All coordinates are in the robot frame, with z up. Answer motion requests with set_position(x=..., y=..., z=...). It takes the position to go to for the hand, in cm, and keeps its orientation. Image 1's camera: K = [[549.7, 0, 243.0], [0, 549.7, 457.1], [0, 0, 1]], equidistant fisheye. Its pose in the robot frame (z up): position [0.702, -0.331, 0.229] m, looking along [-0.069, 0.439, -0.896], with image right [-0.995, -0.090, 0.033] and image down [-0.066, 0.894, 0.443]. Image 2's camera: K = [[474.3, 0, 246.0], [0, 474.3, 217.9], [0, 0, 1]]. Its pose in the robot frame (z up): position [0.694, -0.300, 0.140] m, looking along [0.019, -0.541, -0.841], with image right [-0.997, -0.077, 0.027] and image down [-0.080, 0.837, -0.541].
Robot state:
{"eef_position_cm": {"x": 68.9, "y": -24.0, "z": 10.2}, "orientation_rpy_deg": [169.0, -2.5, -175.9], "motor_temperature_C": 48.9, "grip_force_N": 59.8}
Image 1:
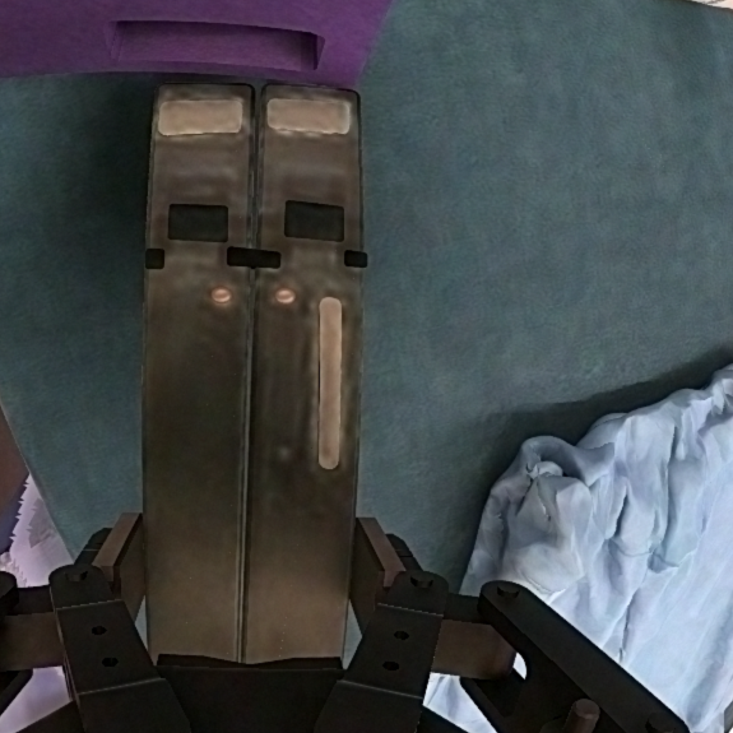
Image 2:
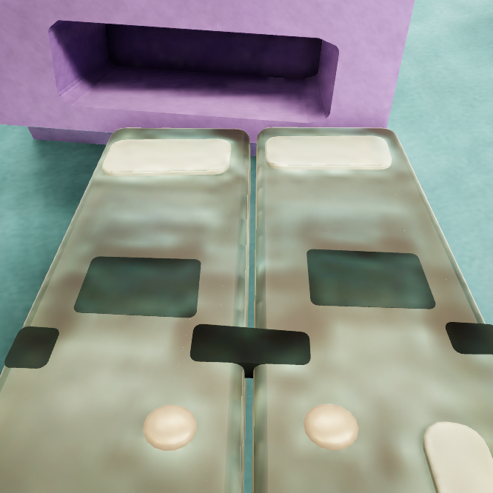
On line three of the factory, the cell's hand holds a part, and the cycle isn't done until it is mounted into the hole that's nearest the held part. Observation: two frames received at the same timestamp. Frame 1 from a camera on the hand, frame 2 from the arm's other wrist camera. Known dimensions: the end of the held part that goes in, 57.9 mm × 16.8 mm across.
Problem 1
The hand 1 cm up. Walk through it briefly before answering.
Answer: Now at {"x": 68.9, "y": -24.0, "z": 10.2}
Move by {"x": 0.0, "y": 0.0, "z": 1.0}
x: 68.9 + 0.0 = 68.9
y: -24.0 + 0.0 = -24.0
z: 10.2 + 1.0 = 11.2
Answer: set_position(x=68.9, y=-24.0, z=11.2)
